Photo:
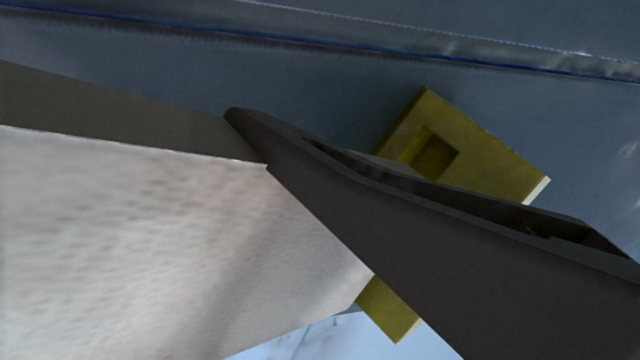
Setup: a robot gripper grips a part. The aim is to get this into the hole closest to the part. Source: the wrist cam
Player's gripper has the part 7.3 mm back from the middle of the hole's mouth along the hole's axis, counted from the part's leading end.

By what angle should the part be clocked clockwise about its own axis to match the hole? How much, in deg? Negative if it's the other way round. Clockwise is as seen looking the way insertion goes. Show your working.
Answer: Across its leading end, its midline runs from [361, 224] to [392, 251]
Matched to the hole, that would run from [362, 224] to [391, 252]
So it's rolled about 2° counterclockwise
Answer: 2
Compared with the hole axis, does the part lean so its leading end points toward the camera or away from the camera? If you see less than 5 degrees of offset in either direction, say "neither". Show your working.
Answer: If it were straight, the part would be seen about 22° from end-on
It's seen about 22° from end-on
Its rear end leans 22 - 22 = 0°
Answer: neither
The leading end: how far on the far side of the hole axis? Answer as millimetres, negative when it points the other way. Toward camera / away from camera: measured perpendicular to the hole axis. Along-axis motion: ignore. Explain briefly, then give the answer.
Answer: Leading end at [376, 237], hole at [392, 199]
Gap along the axis ≈ 7.3 mm
Pushed straight in, it lands at [383, 237]
Its miss has a component of 11.3 px away from the camera
Scale that way ≈ 2.3 px/mm
Offset = 11.3 / 2.3 = 4.9 mm
Answer: 4.9
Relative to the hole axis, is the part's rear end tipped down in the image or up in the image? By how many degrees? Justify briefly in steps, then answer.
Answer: Leading end at [376, 237]
50 mm back along its center line: [315, 245]
If it were straight, that would be at [317, 246]
The difference has a component of 0.9 px up in the image
At about 3.25 px/mm, that's 0.9 / 3.25 = 0.3 mm
Its rear end leans asin(0.3 / 50) = 0° that way
Answer: 0 degrees
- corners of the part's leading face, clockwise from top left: [406, 163], [439, 189], [348, 308], [320, 281]
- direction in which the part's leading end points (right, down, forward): [0.48, 0.06, 0.87]
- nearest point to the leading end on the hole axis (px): [386, 199]
